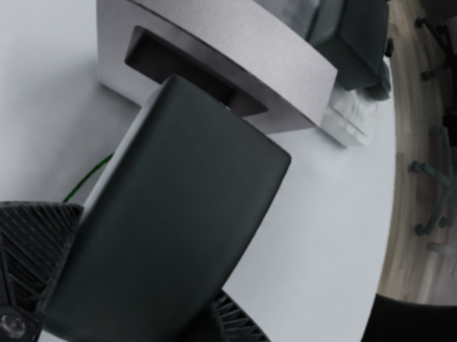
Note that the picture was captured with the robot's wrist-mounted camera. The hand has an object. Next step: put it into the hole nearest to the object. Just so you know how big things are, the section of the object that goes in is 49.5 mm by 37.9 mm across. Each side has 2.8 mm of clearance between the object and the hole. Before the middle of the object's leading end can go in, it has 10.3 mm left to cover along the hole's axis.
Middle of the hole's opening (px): (188, 81)

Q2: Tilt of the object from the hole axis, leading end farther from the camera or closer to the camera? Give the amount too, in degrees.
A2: 1 degree closer

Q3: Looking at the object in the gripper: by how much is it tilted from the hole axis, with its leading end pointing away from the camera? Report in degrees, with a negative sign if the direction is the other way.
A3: -1

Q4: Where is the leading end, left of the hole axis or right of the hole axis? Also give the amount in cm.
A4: 1.63 cm right

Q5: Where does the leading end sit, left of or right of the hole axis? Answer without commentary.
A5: Right
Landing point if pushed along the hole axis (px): (229, 95)

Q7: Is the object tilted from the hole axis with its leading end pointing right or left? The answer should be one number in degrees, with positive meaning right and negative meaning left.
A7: 0

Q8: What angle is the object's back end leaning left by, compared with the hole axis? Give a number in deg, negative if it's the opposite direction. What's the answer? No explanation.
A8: 0
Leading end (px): (217, 119)

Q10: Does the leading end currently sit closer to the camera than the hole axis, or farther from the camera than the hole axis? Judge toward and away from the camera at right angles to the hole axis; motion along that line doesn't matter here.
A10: Closer
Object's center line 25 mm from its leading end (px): (183, 180)
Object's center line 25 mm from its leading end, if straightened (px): (184, 180)
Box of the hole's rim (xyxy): [123, 21, 271, 124]
